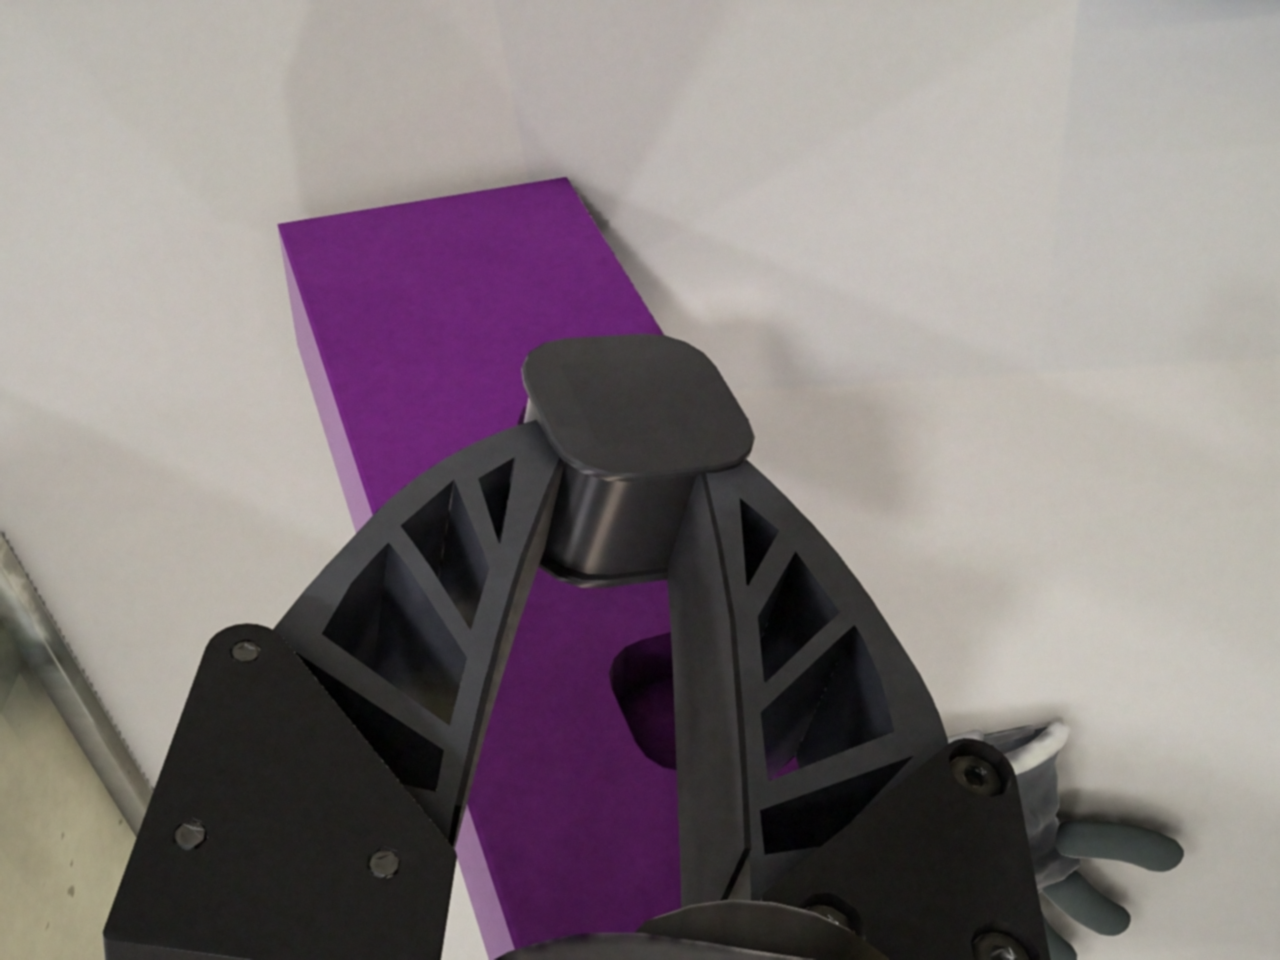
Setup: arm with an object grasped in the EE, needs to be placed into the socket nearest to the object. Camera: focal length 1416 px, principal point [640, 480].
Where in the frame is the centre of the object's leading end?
[608, 517]

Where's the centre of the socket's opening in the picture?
[703, 692]

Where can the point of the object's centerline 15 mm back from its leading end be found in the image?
[629, 435]

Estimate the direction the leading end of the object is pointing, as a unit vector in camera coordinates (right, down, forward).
[-0.20, 0.73, 0.65]

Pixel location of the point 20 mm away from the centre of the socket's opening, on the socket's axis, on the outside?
[711, 610]

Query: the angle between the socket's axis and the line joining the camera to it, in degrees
39 degrees

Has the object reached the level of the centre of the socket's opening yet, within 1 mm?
no

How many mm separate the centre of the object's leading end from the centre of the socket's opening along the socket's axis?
46.0 mm

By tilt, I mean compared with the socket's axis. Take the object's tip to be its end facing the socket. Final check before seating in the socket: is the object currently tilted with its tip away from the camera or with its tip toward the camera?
It is tilted with its tip 2° toward the camera.

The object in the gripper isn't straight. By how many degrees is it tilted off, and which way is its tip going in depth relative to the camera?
2°, tip toward the camera

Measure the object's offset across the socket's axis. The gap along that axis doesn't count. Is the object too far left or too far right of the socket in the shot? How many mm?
Left, 15.7 mm

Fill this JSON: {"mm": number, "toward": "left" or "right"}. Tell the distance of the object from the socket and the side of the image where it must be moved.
{"mm": 15.7, "toward": "right"}

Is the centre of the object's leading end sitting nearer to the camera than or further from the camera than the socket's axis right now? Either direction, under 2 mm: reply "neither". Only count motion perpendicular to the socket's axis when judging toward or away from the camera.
nearer

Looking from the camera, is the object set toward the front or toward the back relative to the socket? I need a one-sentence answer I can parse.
It is set toward the front.
